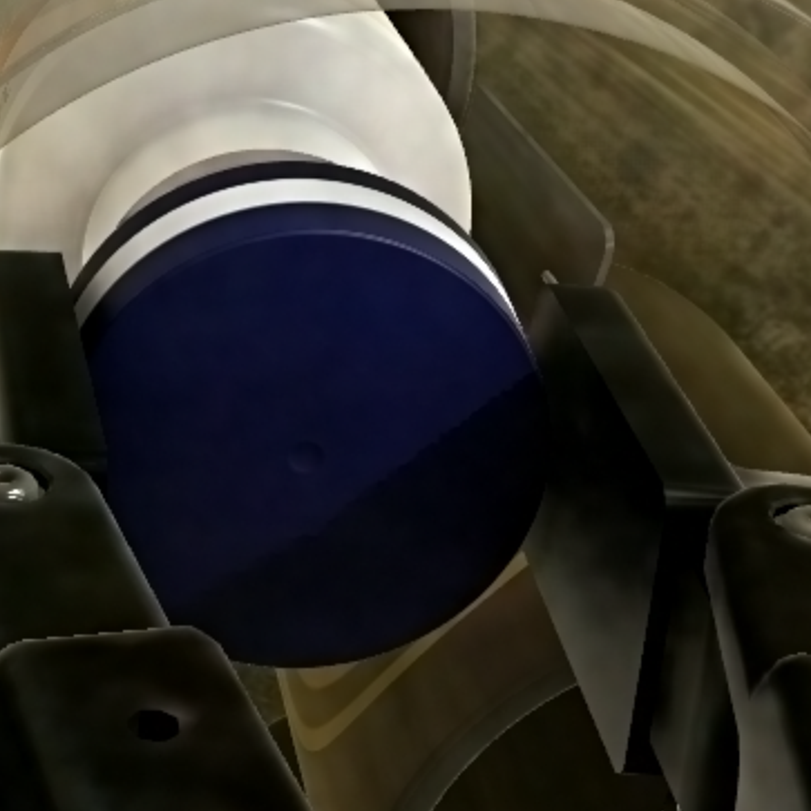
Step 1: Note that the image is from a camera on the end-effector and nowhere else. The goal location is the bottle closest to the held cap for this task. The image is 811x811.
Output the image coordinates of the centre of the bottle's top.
(258, 307)
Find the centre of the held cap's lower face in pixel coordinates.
(281, 379)
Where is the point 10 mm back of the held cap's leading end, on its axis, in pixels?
(299, 436)
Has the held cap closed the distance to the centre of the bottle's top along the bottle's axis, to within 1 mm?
no
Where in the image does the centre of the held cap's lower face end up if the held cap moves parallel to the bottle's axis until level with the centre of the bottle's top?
(253, 291)
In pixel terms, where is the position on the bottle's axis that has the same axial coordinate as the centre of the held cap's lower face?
(287, 396)
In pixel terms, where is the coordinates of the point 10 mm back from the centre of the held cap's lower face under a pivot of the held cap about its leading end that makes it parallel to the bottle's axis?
(300, 436)
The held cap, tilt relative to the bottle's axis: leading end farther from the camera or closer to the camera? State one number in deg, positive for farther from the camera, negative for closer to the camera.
0
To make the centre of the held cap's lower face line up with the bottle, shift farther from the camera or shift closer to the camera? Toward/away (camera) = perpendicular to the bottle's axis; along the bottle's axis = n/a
farther
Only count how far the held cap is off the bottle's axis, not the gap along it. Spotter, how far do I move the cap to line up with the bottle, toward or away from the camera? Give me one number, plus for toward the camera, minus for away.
-1.7 mm
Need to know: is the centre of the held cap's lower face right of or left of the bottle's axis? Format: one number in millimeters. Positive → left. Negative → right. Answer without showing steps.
0.0
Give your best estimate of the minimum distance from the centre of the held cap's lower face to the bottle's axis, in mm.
1.7 mm
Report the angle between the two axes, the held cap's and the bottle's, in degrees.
1°
